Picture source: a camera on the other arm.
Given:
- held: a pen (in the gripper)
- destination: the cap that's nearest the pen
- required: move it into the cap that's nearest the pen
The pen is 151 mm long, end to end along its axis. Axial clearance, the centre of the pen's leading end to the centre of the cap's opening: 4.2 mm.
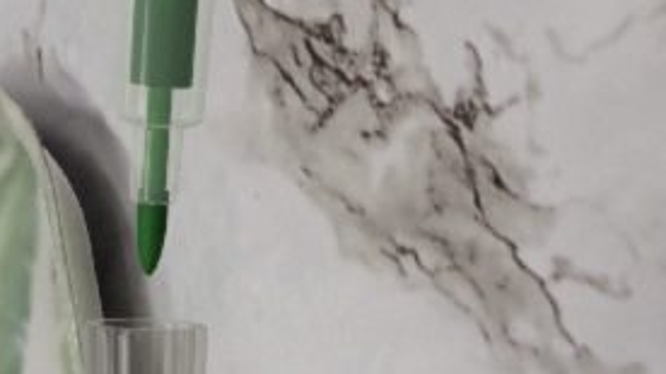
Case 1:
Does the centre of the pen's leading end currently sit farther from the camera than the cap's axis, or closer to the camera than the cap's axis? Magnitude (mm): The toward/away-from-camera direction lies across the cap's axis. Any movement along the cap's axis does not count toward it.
Unclear from this view: somewhere between 8.0 mm closer and 3.0 mm farther. I'd look again from closer, or from another side.
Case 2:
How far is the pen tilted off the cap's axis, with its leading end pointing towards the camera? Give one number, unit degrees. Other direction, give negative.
-6
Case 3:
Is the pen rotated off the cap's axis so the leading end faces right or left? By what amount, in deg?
left, 2°
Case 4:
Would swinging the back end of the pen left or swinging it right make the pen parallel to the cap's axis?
left
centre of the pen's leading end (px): (148,276)
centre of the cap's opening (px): (146,324)
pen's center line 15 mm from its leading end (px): (160,96)
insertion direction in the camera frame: [-0.04, 0.99, 0.14]
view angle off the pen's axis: 81°
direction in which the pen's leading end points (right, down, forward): [-0.09, 0.97, 0.23]
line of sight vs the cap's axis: 85°
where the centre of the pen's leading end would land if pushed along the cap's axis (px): (147,325)
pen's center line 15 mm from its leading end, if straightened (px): (153,96)
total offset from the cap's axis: 0.5 mm
